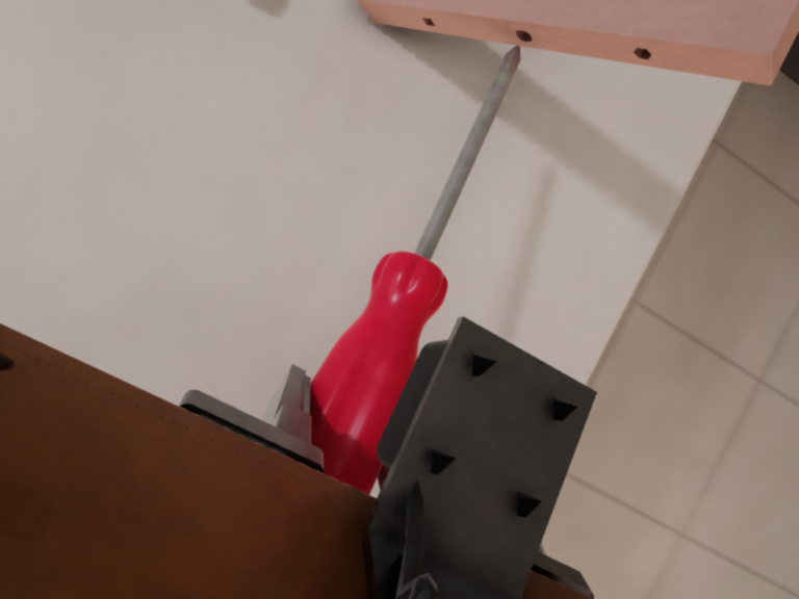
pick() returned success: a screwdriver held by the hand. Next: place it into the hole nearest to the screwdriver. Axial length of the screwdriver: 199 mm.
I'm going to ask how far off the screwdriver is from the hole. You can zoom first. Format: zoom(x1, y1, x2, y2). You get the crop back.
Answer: zoom(430, 10, 570, 150)
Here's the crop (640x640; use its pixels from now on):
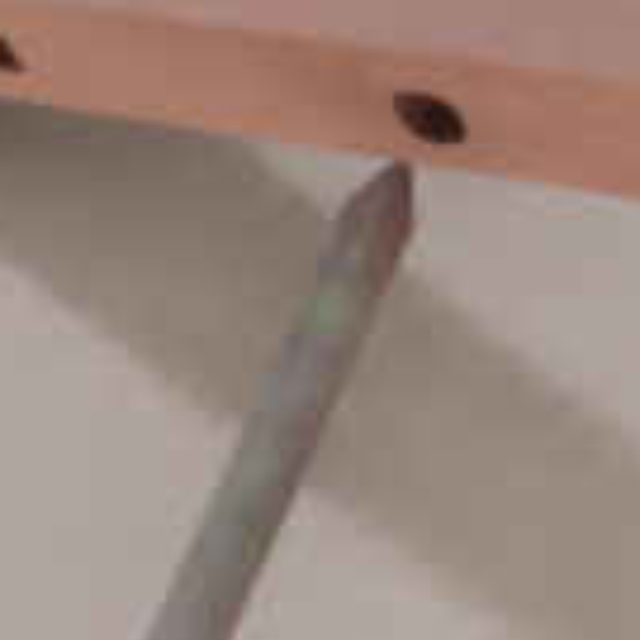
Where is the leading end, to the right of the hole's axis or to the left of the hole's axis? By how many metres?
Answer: 0.000 m
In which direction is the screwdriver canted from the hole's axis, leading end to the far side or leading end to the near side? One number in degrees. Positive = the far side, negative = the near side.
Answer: 15
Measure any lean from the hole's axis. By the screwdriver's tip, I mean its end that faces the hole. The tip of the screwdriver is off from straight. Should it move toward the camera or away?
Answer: toward
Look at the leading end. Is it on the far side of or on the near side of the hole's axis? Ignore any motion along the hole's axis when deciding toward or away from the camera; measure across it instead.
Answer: Far side
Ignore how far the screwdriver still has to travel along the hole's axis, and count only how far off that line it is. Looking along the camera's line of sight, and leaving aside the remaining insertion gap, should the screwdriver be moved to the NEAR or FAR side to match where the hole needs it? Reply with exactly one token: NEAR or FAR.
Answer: NEAR
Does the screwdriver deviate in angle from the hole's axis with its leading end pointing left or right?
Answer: Left
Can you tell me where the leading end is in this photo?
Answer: (402, 165)
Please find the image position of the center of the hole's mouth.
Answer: (429, 118)
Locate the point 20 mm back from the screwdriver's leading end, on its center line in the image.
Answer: (313, 361)
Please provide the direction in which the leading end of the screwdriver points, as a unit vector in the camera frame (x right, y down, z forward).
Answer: [0.40, -0.87, 0.30]
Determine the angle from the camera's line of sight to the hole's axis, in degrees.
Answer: 62°
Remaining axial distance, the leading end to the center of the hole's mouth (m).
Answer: 0.003 m
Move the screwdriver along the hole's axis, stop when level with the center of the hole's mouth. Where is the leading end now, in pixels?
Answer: (422, 129)
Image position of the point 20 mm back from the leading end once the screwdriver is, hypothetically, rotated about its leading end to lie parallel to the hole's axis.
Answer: (286, 386)
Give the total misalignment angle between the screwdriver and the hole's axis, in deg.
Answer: 15°
